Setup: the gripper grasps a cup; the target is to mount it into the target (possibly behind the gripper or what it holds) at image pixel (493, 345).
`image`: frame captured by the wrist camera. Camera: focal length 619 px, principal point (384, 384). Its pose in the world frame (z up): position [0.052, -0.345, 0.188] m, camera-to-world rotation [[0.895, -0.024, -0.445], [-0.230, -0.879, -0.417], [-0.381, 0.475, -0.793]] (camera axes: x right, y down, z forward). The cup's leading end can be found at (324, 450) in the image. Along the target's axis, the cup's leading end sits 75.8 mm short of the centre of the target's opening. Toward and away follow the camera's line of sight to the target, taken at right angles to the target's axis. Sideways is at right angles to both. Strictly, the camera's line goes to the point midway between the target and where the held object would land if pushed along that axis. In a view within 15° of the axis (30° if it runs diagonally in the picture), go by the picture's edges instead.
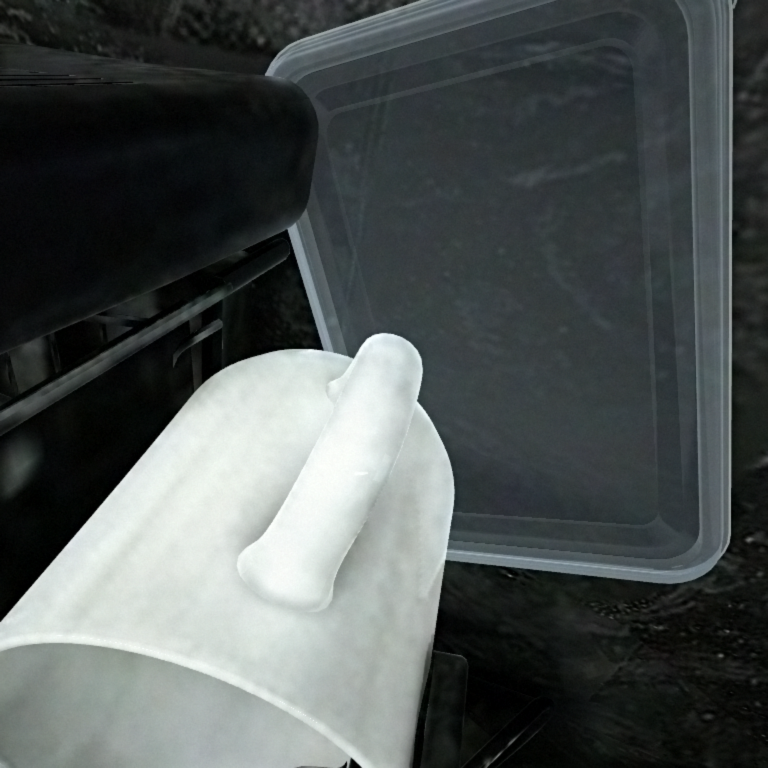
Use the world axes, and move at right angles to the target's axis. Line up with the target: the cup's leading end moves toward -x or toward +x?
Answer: +x

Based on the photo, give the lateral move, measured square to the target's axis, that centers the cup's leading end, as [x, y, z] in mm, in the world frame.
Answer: [30.2, -4.1, 0.0]

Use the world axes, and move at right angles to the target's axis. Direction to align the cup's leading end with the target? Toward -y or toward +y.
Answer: -y

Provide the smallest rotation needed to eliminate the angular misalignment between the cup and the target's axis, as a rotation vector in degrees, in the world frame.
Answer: [-6, -10, 0]

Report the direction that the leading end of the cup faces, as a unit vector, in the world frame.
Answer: [-0.17, 0.10, -0.98]

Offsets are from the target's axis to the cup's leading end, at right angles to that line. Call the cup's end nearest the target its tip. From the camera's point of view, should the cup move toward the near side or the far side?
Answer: Toward the near side.

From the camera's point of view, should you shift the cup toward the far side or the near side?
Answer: The near side

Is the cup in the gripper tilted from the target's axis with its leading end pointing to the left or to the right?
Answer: left

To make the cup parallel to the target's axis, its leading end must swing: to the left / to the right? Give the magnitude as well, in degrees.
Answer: right, 11 degrees
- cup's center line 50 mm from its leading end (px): (262, 595)
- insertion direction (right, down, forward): [0.38, -0.48, 0.79]
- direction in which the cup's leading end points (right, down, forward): [0.20, -0.55, 0.81]
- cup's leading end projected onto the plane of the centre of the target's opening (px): (415, 339)
